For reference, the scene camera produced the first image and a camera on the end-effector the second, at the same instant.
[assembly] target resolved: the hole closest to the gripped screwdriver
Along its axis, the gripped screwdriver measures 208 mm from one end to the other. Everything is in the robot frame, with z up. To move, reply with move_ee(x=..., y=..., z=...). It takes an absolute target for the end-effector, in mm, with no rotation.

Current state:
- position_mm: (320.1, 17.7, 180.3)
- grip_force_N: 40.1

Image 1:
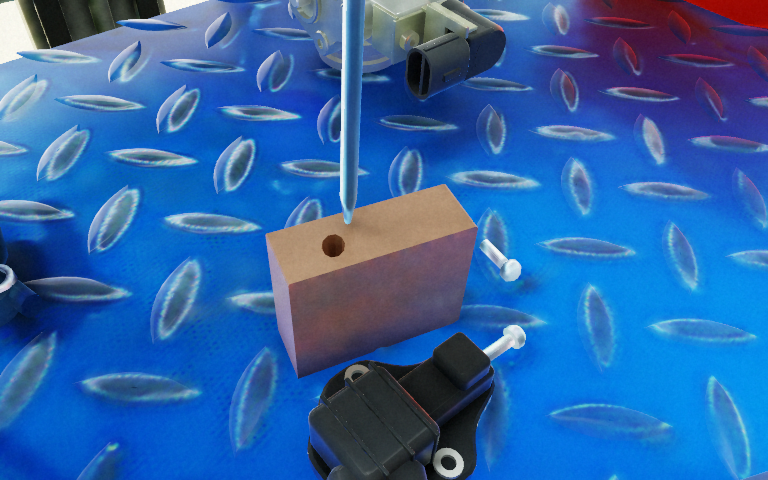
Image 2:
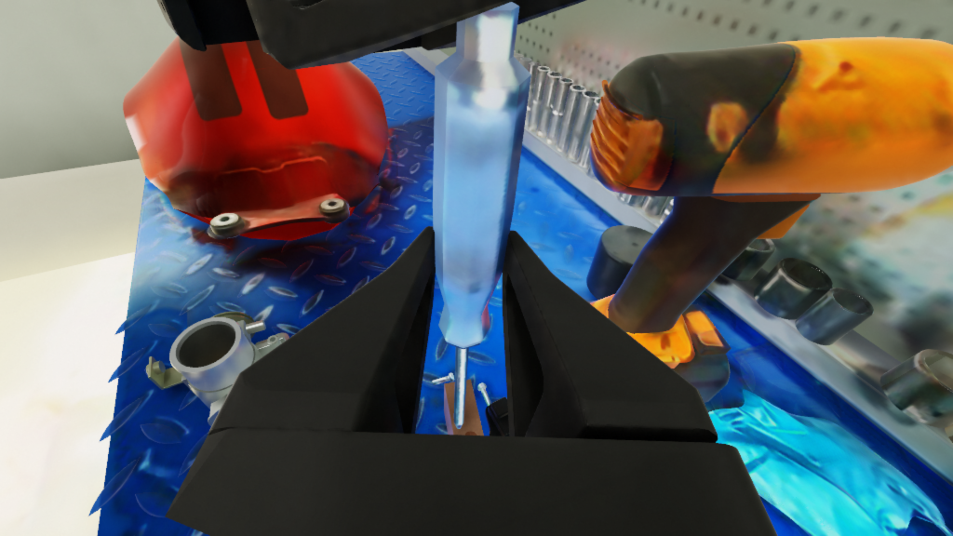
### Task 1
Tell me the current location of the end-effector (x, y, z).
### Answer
(320.1, 17.7, 180.3)
